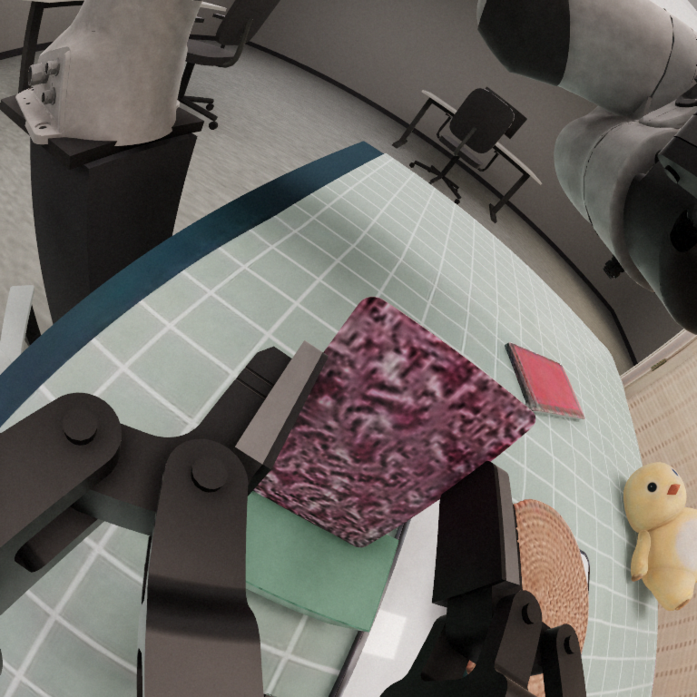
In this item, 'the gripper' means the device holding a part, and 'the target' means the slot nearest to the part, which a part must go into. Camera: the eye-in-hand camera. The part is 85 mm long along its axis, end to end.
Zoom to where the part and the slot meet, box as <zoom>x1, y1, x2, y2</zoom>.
<zoom>150, 287, 560, 697</zoom>
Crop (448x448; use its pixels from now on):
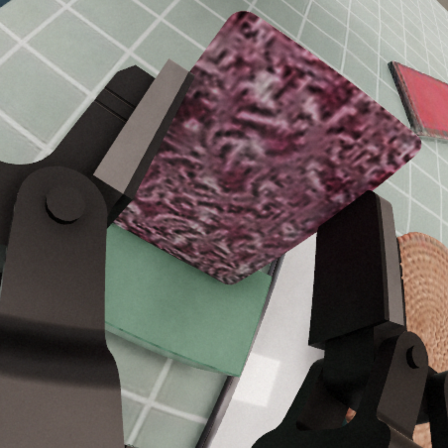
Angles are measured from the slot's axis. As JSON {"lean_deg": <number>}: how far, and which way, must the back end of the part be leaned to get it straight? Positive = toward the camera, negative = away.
{"lean_deg": 11.8}
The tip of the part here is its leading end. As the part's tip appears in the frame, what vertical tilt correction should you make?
Tip tilted up
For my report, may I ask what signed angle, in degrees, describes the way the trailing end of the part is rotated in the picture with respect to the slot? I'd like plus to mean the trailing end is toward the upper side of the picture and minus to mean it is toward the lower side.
+10.0°
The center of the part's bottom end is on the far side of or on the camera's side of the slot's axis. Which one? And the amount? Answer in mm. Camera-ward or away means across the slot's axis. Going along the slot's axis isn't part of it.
far side, 0.3 mm
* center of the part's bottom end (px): [162, 251]
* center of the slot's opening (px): [154, 241]
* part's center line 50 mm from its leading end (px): [250, 174]
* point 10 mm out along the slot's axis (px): [165, 235]
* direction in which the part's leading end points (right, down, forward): [-0.54, 0.70, 0.47]
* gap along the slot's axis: 2.2 mm
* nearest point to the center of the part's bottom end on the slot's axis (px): [156, 240]
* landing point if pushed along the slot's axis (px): [160, 252]
